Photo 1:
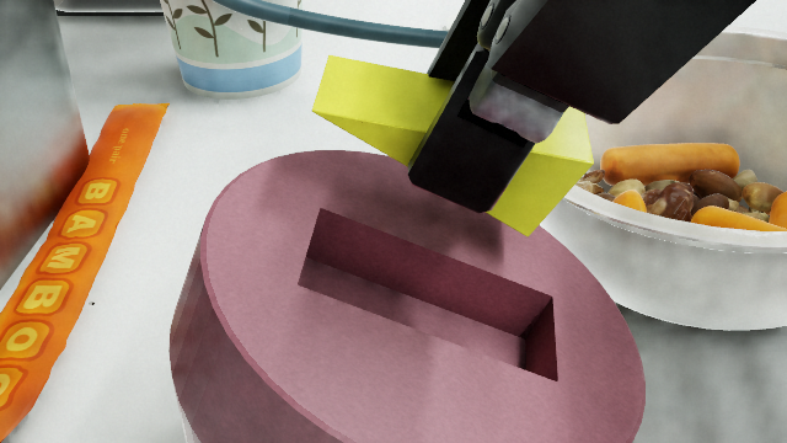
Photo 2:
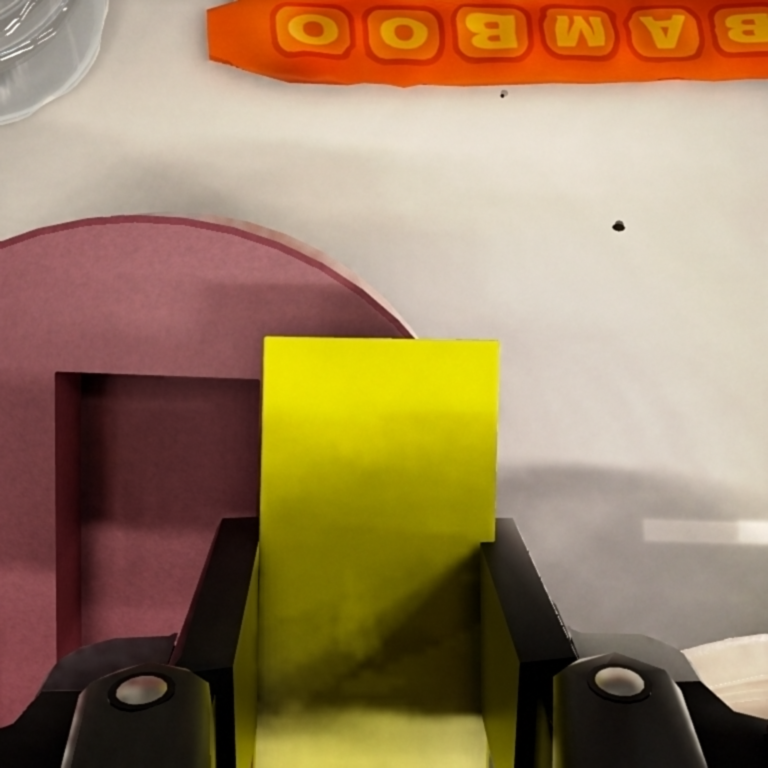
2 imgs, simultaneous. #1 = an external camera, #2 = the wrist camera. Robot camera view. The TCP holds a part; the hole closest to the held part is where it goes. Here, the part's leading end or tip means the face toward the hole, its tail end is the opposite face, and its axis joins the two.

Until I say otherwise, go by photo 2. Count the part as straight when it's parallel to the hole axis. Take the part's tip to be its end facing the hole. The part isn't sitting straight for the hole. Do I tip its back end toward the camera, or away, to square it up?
Toward
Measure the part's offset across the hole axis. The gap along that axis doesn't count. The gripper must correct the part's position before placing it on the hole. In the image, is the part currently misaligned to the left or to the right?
To the right
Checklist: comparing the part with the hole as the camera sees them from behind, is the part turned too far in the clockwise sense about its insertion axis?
No
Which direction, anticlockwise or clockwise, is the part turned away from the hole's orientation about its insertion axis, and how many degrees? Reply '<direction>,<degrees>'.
anticlockwise,2
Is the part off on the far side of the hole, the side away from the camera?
No
